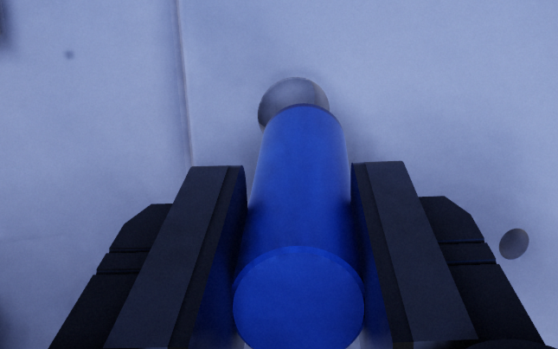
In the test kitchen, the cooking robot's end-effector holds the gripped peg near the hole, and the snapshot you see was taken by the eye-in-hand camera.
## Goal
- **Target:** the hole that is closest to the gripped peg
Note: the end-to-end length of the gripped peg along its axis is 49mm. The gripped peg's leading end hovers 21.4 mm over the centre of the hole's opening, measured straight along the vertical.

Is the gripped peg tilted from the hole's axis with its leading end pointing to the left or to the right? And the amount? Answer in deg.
14 deg right
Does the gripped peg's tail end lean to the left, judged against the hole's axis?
yes
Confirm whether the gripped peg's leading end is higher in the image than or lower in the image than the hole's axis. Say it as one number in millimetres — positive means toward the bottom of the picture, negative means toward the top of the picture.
0
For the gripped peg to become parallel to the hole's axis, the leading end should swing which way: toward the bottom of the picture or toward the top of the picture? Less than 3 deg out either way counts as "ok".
down
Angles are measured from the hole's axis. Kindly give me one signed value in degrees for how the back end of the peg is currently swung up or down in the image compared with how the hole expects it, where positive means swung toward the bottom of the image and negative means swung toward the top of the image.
+4°
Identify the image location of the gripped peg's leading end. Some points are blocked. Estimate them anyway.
(303, 141)
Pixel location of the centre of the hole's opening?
(294, 113)
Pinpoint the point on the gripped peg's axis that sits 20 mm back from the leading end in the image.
(302, 189)
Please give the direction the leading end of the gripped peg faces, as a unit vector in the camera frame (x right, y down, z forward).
[0.00, -0.29, 0.96]
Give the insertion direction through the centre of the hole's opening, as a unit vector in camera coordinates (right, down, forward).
[-0.24, -0.22, 0.94]
